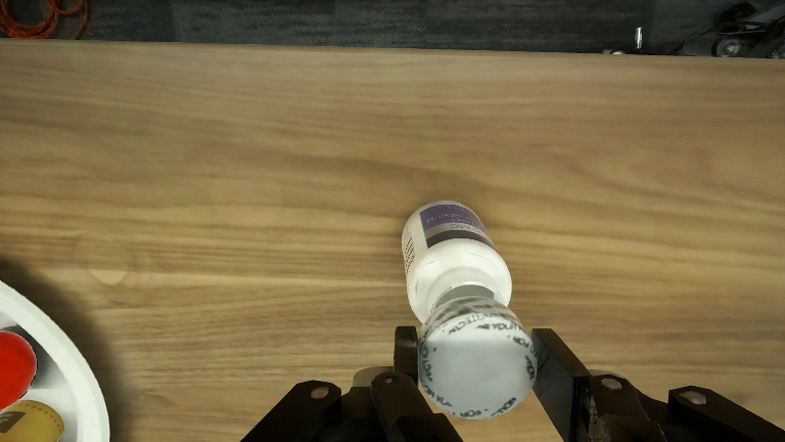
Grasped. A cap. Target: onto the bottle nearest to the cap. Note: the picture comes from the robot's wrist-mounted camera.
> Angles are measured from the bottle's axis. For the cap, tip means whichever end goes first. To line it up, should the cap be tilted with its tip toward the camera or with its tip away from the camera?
Tilt it 6.1° with its tip toward the camera.
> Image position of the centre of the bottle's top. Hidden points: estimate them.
x=468, y=316
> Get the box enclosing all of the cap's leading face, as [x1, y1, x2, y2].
[417, 294, 523, 390]
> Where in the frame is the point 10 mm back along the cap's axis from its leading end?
x=475, y=358
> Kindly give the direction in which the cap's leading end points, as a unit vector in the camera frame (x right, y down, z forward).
[0.01, -0.25, 0.97]
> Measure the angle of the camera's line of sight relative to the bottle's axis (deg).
33.4 deg
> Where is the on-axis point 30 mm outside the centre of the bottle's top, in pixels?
x=484, y=364
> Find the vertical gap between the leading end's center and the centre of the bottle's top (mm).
16.9 mm
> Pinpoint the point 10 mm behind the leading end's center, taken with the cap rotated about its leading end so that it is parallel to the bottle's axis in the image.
x=476, y=360
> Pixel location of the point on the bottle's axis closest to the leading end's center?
x=476, y=341
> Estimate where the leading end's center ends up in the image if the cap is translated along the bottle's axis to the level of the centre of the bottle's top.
x=462, y=318
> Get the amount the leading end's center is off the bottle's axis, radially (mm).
2.4 mm
